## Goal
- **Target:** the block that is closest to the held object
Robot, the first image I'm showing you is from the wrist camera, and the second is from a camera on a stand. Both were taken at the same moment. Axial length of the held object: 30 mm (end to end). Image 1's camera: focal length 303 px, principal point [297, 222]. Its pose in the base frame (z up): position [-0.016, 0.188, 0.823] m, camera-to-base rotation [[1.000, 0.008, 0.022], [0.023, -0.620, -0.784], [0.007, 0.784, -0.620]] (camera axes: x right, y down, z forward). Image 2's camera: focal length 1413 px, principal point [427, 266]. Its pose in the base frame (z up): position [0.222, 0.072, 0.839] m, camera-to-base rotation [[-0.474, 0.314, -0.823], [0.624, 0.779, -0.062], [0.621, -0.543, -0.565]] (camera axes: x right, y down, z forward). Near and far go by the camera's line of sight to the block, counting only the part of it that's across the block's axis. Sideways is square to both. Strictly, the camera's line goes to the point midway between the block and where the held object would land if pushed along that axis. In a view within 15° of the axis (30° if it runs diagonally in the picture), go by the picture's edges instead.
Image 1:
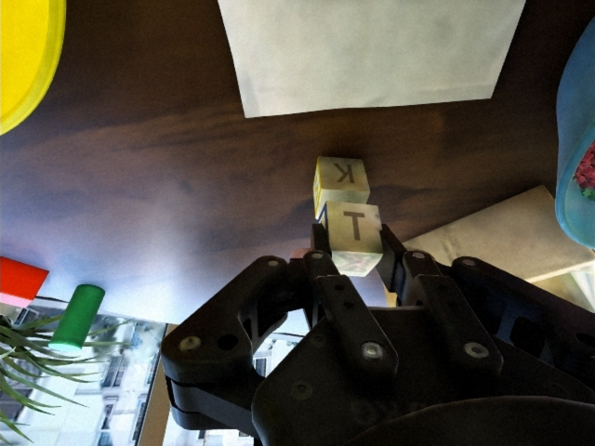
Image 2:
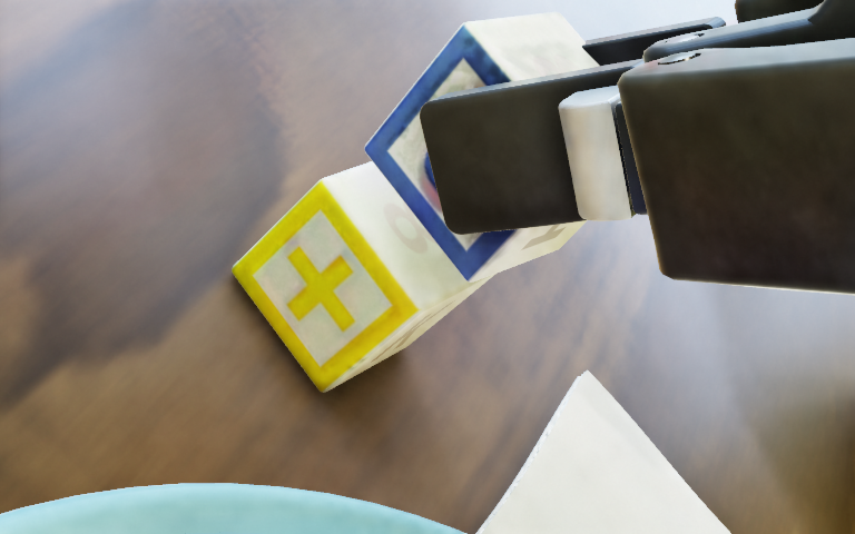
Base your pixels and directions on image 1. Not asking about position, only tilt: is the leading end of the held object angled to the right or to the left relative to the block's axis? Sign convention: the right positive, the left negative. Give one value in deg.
1

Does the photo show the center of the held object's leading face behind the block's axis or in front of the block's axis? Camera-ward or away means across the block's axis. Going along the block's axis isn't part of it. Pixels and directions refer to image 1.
in front

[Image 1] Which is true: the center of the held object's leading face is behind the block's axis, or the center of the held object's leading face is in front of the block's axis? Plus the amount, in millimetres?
in front, 2.4 mm

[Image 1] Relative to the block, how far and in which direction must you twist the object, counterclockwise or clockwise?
Twist it 6° counterclockwise.

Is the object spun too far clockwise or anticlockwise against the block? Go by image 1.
clockwise

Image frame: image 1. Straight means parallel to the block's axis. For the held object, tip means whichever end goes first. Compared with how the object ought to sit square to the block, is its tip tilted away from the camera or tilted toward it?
Toward it
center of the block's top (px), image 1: [341, 206]
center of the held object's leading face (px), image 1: [344, 217]
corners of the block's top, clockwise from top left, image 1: [321, 188], [371, 191], [359, 222], [315, 220]
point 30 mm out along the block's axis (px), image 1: [346, 247]
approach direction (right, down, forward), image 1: [-0.01, -0.78, 0.62]
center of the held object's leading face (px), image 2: [462, 201]
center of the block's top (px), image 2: [416, 224]
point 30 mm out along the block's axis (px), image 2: [528, 122]
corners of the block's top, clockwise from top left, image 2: [320, 177], [409, 142], [504, 267], [424, 314]
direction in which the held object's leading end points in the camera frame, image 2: [-0.56, 0.61, 0.56]
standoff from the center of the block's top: 10.4 mm
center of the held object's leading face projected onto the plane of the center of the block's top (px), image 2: [425, 235]
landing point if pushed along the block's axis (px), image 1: [342, 204]
